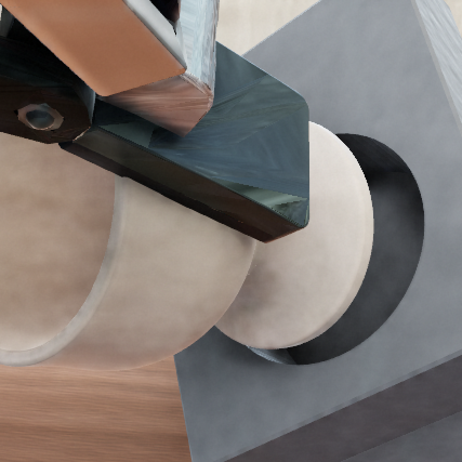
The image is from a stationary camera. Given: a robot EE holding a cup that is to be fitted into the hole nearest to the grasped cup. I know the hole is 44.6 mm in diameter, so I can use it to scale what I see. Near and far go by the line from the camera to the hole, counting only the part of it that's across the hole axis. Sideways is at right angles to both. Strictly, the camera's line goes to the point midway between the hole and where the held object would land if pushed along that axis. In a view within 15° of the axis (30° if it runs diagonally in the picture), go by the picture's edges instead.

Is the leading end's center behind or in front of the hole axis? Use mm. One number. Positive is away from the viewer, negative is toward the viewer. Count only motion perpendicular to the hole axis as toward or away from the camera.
2

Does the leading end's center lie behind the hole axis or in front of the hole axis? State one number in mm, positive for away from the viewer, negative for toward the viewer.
2

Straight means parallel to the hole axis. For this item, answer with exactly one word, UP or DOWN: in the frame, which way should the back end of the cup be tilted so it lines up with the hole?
UP

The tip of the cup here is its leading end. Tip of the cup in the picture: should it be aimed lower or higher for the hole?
lower

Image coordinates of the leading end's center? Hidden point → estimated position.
[281, 234]

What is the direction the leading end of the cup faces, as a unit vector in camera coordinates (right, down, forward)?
[0.70, 0.03, 0.72]

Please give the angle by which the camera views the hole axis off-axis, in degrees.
39

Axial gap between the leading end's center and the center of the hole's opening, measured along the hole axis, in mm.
7 mm

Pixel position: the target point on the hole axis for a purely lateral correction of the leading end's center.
[292, 234]

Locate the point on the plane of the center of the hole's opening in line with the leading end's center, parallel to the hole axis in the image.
[302, 246]
